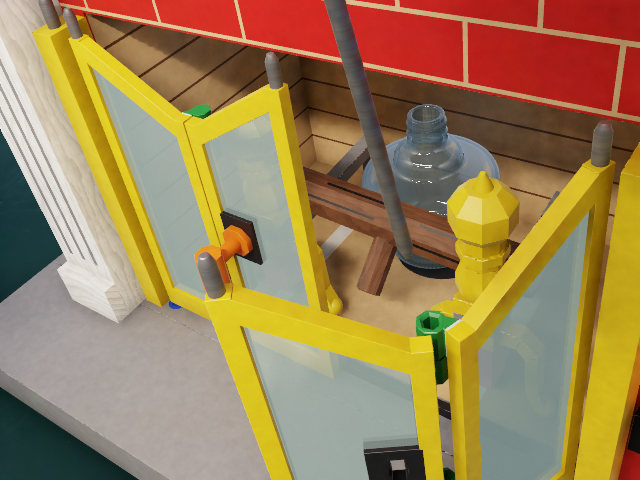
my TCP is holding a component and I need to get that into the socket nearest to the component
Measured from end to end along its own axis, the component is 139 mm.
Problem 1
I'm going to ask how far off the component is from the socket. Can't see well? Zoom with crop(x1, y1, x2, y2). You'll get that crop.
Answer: crop(330, 130, 540, 340)
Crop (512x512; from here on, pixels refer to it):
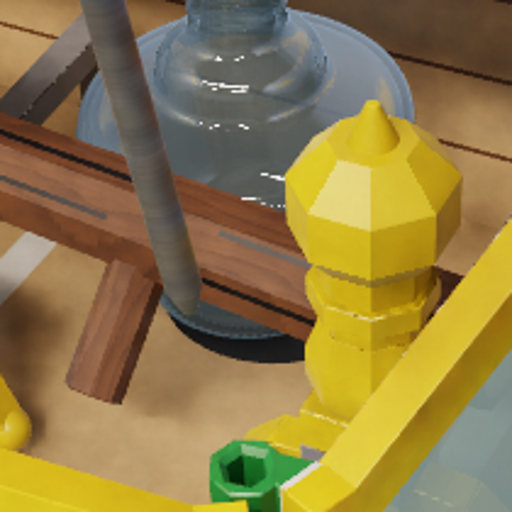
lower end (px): (190, 311)
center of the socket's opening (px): (246, 466)
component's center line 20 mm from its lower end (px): (151, 173)
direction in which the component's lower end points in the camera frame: [0.27, 0.69, 0.67]
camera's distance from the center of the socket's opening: 20.9 cm
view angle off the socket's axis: 42°
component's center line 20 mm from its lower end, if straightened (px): (177, 163)
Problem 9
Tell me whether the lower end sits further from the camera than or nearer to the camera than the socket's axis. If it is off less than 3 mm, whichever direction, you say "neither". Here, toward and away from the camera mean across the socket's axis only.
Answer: neither
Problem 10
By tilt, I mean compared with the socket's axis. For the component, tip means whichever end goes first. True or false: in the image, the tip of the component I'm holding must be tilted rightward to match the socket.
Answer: False
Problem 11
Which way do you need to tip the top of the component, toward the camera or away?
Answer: away
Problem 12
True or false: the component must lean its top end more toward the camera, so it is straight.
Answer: False
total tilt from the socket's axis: 8°
